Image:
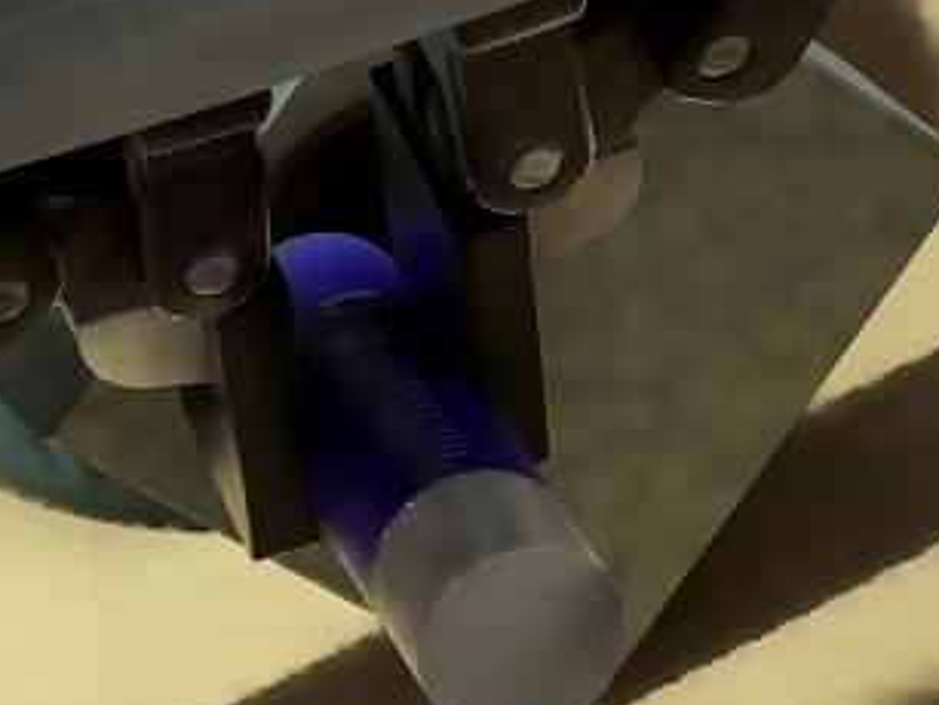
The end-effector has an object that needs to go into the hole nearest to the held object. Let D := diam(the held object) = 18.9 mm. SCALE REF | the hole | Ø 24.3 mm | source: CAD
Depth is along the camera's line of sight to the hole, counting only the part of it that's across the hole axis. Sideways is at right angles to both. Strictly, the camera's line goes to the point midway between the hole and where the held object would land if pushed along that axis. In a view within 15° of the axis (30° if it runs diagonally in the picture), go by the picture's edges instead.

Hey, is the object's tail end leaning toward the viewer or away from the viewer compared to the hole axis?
toward

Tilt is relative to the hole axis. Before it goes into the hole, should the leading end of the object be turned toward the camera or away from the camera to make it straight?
toward

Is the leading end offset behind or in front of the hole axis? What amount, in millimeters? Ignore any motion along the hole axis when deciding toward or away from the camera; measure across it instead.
in front, 3 mm

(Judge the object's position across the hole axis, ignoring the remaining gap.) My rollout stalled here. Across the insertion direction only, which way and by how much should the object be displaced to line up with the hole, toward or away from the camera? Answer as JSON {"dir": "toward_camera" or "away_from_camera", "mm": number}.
{"dir": "away_from_camera", "mm": 3}

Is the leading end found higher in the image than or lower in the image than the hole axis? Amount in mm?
lower, 11 mm
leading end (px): [313, 323]
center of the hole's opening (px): [374, 225]
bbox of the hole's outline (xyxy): [261, 109, 486, 341]
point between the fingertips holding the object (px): [369, 442]
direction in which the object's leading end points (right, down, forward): [-0.25, -0.44, 0.86]
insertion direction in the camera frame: [-0.47, -0.47, 0.75]
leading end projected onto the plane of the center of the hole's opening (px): [282, 294]
